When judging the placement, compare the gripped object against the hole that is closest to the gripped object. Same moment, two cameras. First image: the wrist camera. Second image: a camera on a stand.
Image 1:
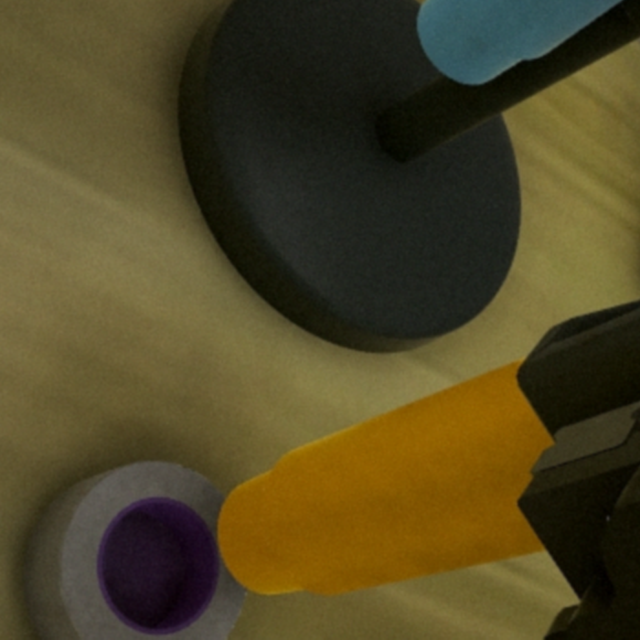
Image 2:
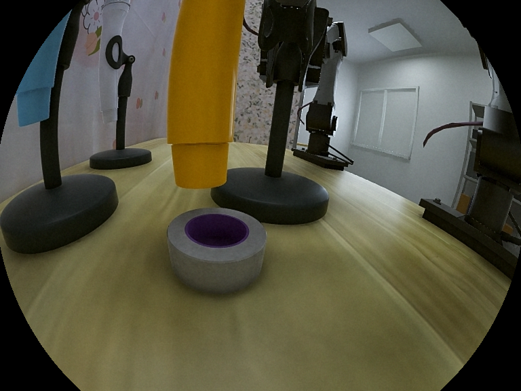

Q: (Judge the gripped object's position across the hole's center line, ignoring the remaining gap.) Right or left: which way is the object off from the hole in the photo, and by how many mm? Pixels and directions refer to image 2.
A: Left, 8.1 mm

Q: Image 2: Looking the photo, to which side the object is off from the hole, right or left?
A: Left

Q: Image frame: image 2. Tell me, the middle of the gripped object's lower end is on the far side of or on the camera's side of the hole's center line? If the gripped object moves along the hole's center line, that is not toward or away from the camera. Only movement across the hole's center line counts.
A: far side

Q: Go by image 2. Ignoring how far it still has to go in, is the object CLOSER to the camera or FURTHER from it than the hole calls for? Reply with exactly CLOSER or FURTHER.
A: FURTHER

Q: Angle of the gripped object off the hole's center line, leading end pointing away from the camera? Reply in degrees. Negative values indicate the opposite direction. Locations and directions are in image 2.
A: -4

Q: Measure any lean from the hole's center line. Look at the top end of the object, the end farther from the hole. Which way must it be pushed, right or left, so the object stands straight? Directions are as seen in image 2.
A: Right

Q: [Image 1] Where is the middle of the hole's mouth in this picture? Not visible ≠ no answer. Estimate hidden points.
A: (160, 564)

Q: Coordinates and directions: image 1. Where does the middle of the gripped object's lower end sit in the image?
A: (262, 537)

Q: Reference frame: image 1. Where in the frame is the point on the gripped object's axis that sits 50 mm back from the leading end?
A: (430, 486)

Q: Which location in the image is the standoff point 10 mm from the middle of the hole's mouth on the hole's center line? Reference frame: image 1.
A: (184, 559)

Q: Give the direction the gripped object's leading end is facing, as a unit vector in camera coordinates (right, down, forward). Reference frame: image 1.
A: [-0.72, 0.31, 0.63]

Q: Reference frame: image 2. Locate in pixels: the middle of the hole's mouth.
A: (217, 228)

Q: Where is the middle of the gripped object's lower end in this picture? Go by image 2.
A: (200, 182)

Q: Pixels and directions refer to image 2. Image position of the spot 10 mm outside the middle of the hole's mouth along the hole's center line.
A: (217, 208)

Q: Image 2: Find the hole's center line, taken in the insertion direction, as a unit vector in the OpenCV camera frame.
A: [-0.14, 0.93, 0.34]

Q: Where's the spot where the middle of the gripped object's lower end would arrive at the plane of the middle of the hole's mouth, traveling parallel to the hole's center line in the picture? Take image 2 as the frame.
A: (200, 214)

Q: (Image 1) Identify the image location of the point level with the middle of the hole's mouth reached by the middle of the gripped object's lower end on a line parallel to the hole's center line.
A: (220, 546)
